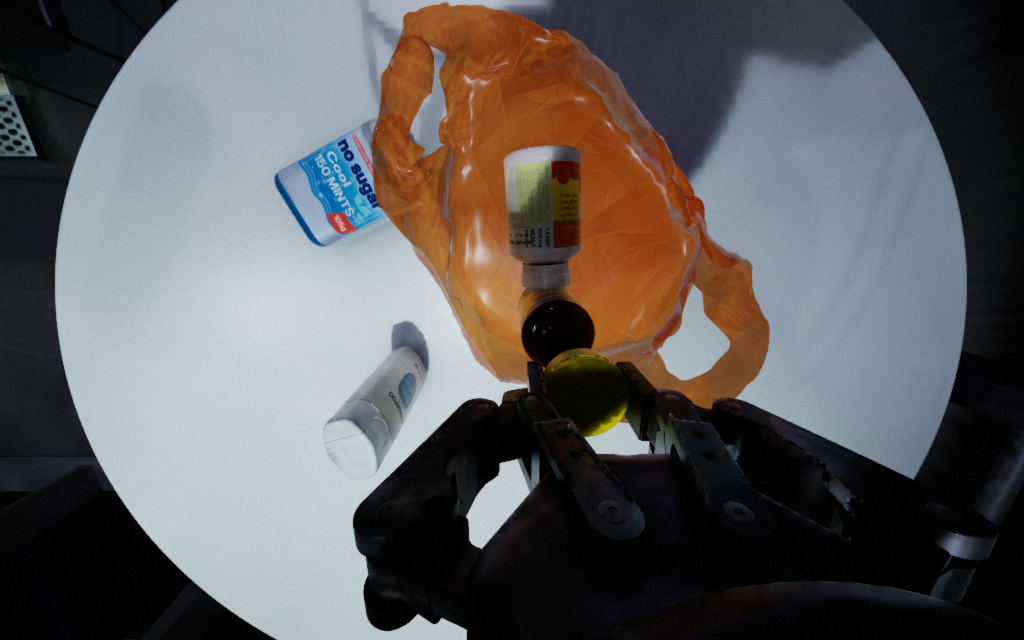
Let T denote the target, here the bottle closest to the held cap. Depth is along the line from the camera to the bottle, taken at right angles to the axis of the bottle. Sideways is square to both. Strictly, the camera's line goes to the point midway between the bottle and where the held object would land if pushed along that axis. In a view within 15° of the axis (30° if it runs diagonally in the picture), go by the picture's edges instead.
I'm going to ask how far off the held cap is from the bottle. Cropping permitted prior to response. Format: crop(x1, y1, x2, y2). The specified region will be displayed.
crop(510, 310, 680, 480)
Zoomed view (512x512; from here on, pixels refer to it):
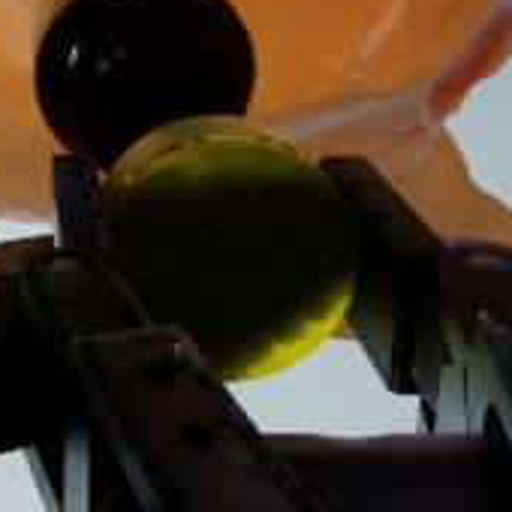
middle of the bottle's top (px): (162, 120)
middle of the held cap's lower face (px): (210, 228)
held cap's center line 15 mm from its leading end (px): (231, 272)
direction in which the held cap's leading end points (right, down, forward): [0.00, -0.24, 0.97]
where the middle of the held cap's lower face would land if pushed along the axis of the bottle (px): (173, 139)
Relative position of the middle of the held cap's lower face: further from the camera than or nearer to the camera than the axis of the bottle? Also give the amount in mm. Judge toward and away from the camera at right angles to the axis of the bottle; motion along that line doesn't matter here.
further, 5 mm
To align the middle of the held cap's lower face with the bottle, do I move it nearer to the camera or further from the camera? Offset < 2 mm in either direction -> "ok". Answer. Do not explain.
nearer
